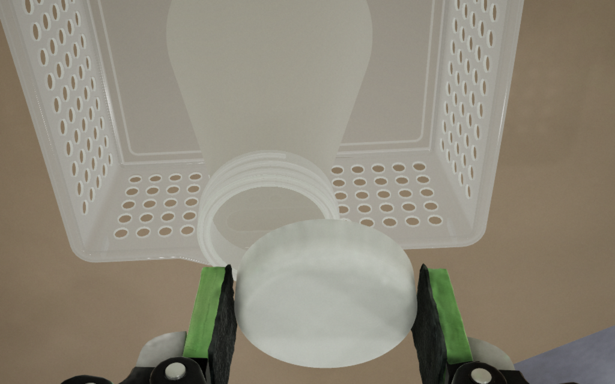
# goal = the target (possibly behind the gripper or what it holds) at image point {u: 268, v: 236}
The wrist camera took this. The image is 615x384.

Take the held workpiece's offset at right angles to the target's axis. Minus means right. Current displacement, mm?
-16.6 mm
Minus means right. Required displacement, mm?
16.6 mm
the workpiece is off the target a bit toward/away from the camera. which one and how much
away, 5.1 mm
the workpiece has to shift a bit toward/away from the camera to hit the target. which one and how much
toward, 5.1 mm
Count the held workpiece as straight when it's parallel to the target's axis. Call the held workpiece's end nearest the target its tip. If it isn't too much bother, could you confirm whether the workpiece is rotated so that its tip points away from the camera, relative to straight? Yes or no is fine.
No
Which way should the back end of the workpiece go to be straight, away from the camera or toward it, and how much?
Toward the camera, 6 degrees.
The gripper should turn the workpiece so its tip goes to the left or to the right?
So the tip goes to the left.
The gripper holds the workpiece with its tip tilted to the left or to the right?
The tip is tilted to the right.
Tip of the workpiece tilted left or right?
Right
